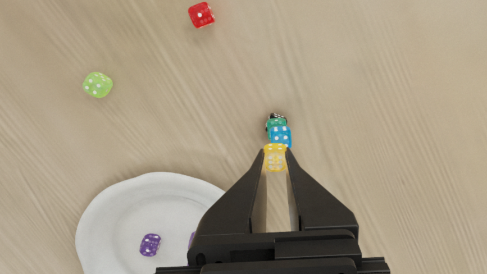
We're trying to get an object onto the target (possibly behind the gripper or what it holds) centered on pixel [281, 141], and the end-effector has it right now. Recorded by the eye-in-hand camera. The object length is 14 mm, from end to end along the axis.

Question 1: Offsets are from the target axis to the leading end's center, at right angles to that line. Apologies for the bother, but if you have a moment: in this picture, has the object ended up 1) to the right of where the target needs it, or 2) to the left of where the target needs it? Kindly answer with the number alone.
2
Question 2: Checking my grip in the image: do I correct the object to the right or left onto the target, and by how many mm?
Right, 4.7 mm
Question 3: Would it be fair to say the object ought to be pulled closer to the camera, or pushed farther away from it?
pulled
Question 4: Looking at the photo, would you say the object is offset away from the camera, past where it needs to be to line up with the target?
Yes
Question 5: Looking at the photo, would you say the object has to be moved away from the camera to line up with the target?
No
